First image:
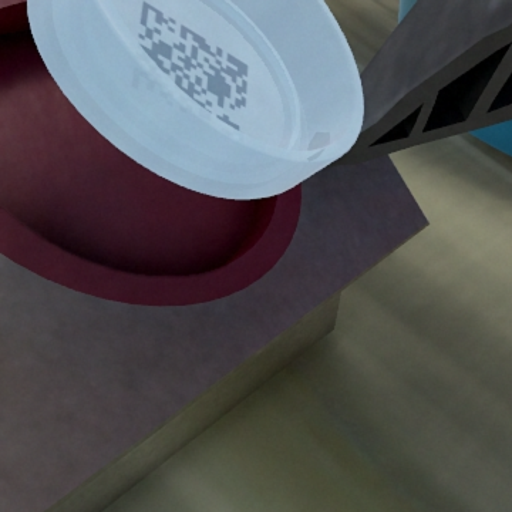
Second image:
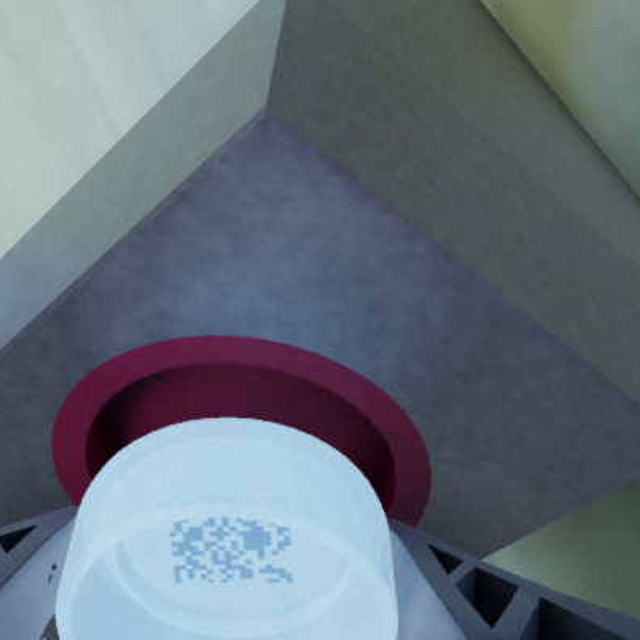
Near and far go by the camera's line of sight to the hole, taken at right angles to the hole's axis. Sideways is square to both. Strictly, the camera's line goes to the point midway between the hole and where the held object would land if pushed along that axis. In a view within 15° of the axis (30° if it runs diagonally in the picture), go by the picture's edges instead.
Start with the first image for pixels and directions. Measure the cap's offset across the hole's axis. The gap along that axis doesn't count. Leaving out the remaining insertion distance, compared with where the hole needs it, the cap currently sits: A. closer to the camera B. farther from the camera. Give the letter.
B

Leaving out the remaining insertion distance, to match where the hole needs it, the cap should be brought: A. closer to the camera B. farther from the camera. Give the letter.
A

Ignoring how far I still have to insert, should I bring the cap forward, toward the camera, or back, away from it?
I should bring it forward.

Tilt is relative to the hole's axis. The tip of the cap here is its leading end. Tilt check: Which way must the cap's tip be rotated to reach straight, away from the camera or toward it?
The tip must be rotated 8° away from the camera.

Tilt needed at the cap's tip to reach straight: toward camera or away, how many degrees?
Away, 8°
